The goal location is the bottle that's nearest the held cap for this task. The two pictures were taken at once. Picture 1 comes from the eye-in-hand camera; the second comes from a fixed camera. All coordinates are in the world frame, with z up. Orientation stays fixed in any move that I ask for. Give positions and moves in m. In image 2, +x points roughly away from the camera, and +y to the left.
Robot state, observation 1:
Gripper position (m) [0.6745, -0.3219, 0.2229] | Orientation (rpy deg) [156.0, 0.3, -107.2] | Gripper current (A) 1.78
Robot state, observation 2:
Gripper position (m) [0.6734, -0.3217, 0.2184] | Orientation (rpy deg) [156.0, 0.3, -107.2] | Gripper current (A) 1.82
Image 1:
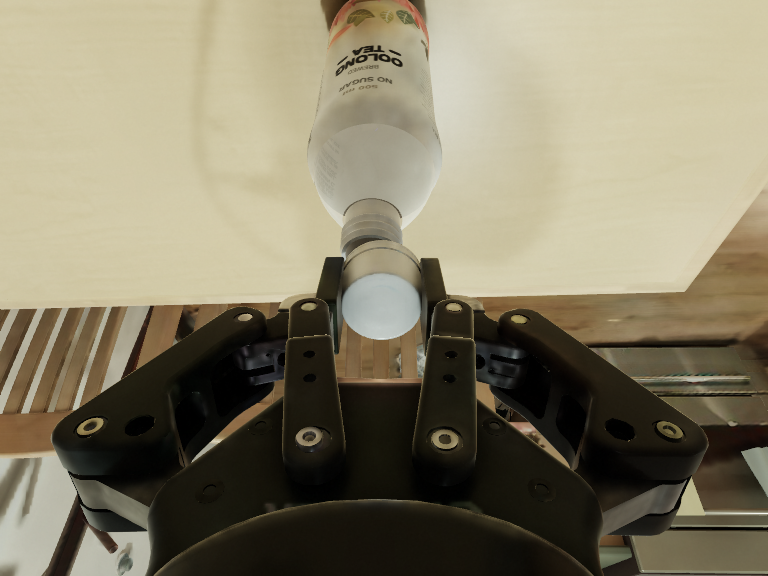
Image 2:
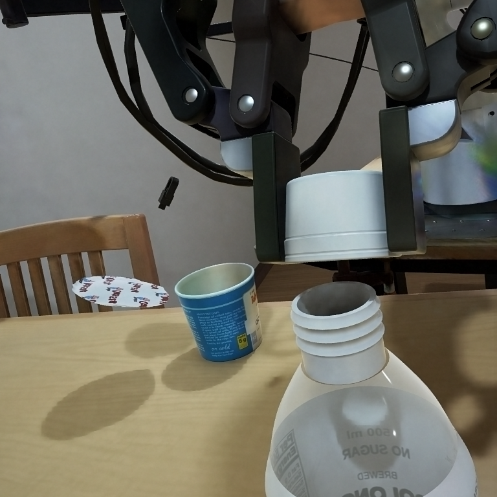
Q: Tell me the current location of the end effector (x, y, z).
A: [0.6734, -0.3217, 0.2184]

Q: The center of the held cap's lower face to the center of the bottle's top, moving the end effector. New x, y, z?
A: [0.6742, -0.3170, 0.2065]

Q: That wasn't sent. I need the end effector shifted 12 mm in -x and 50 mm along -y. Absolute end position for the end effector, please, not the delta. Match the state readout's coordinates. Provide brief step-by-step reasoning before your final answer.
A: Now at [0.6734, -0.3217, 0.2184]
Move by [-0.0120, -0.0500, 0.0000]
x: 0.6734 - 0.0120 = 0.6614
y: -0.3217 - 0.0500 = -0.3717
z: 0.2184 + 0.0000 = 0.2184
So: [0.6614, -0.3717, 0.2184]

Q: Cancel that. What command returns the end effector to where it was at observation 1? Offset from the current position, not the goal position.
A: [0.0011, -0.0002, 0.0045]
